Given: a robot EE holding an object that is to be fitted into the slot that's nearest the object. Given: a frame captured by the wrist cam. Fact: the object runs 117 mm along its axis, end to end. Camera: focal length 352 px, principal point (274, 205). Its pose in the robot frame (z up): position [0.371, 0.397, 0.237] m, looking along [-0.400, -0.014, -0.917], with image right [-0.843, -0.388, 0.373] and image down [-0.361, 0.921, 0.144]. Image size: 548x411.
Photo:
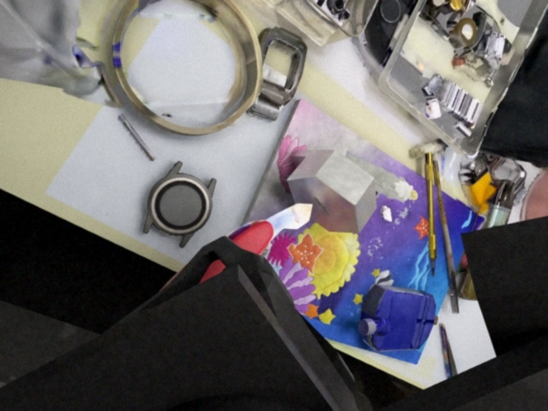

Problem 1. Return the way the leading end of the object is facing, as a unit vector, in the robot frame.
[-0.59, -0.79, -0.16]

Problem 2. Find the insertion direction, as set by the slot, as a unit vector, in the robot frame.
[-0.40, -0.89, -0.24]

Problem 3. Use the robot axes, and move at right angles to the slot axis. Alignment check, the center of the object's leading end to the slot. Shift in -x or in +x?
-x

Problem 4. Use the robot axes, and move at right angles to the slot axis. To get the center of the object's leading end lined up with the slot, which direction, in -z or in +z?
+z

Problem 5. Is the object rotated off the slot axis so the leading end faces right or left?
Right

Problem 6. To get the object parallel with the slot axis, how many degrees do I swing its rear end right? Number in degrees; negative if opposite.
13

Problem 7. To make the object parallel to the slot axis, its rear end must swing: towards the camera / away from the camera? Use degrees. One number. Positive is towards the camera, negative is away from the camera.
-2

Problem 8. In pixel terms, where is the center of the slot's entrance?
(322, 206)

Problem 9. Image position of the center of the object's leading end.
(312, 204)

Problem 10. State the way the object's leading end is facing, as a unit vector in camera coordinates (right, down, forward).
[0.74, -0.54, 0.39]

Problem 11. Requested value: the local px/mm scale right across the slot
1.7

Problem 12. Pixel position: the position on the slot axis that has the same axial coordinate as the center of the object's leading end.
(320, 209)

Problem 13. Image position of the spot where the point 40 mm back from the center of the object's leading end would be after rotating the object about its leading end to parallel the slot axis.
(273, 254)

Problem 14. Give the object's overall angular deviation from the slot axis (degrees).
13 deg
